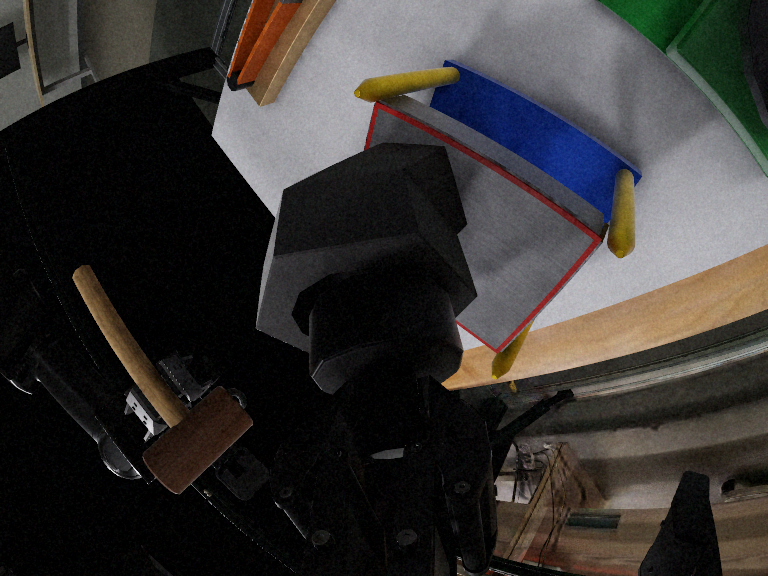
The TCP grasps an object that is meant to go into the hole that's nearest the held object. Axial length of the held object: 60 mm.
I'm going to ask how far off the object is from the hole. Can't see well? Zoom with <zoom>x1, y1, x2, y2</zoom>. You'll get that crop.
<zoom>250, 210, 540, 500</zoom>
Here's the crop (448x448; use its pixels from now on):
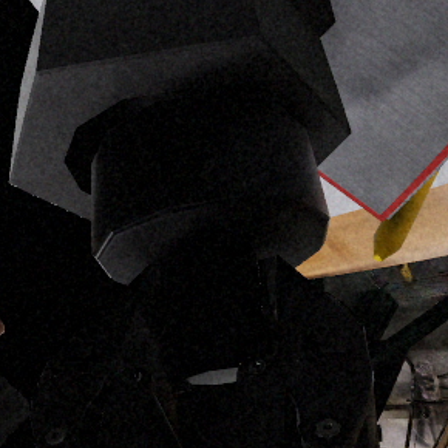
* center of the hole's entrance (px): [176, 161]
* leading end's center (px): [200, 157]
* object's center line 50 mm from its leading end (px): [225, 334]
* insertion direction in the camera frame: [-0.11, -0.79, 0.60]
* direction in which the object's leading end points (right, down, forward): [-0.12, -0.79, 0.60]
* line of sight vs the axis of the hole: 57 degrees
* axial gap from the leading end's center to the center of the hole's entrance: 2.2 mm
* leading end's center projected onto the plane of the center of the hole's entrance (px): [200, 151]
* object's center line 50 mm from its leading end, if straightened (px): [223, 335]
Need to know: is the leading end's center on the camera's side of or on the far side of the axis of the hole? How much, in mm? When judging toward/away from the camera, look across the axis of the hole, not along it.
camera's side, 4.2 mm
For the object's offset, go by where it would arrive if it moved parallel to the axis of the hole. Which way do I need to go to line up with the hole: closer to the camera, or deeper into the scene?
Deeper into the scene.
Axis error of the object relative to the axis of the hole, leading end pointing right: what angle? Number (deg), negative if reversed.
-1
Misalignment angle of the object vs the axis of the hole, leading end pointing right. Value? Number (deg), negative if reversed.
-1
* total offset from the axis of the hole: 8.2 mm
